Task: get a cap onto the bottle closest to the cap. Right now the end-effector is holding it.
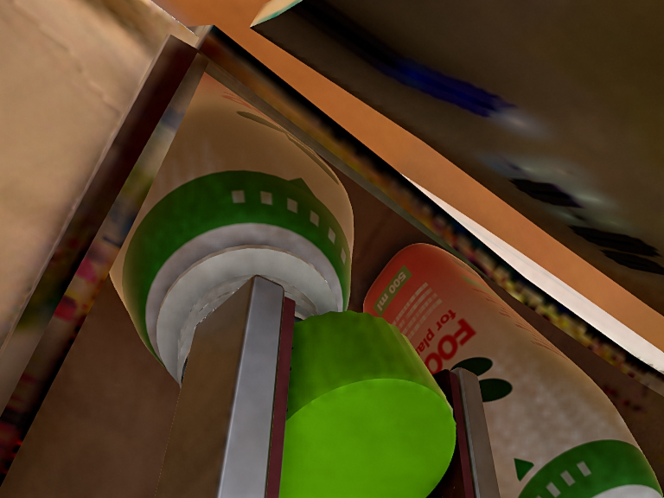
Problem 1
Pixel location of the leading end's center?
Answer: (329, 392)

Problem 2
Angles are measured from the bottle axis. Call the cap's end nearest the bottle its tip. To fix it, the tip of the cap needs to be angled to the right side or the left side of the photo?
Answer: It needs to be angled to the right side.

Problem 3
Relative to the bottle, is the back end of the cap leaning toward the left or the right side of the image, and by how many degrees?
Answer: Toward the right side, 3 degrees

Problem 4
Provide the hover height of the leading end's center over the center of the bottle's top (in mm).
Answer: 3.4

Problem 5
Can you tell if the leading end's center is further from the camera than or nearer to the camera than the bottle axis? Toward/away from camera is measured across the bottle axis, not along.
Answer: further

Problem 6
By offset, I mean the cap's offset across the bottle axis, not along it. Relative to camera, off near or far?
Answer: Far

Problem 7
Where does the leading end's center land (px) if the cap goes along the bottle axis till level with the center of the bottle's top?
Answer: (325, 380)

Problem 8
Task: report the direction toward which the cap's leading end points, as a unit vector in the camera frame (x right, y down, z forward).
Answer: [-0.28, -0.41, 0.87]

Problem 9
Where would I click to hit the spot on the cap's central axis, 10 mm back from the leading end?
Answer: (347, 434)

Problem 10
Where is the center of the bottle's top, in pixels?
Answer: (259, 378)

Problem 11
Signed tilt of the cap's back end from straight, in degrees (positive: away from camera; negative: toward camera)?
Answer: +3°

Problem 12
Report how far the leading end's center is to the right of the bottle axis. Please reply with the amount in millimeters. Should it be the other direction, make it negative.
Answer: +10.5
